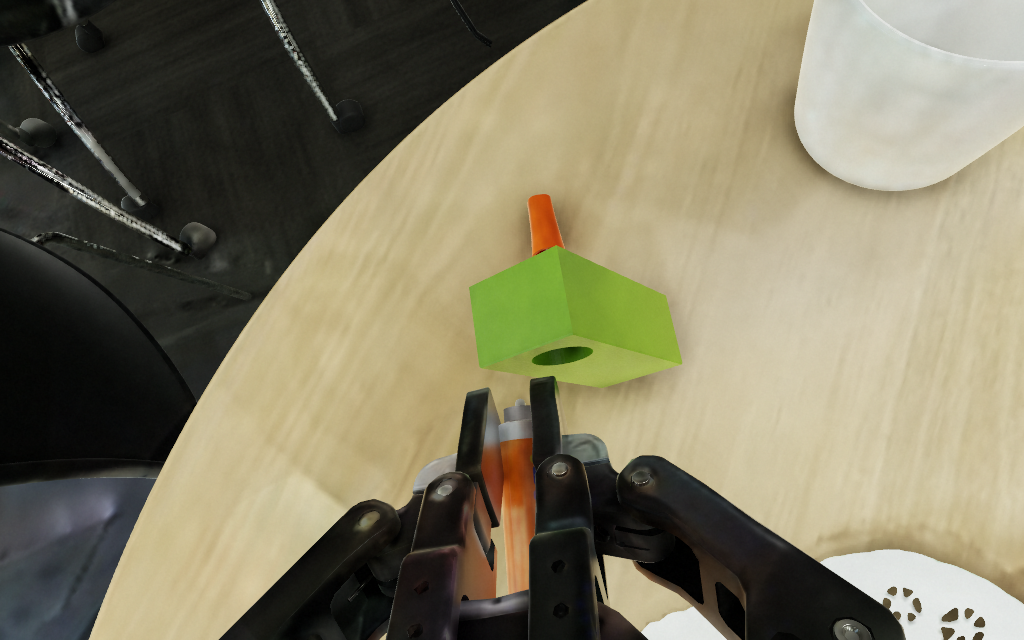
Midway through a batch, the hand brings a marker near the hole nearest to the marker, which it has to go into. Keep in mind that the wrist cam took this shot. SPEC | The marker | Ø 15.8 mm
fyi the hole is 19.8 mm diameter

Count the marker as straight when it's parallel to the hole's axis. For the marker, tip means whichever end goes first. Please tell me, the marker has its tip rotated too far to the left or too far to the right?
Too far to the right.
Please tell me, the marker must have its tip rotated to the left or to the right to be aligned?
To the left.
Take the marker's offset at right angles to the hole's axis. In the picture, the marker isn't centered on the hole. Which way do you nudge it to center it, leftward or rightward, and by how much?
Rightward, 15 mm
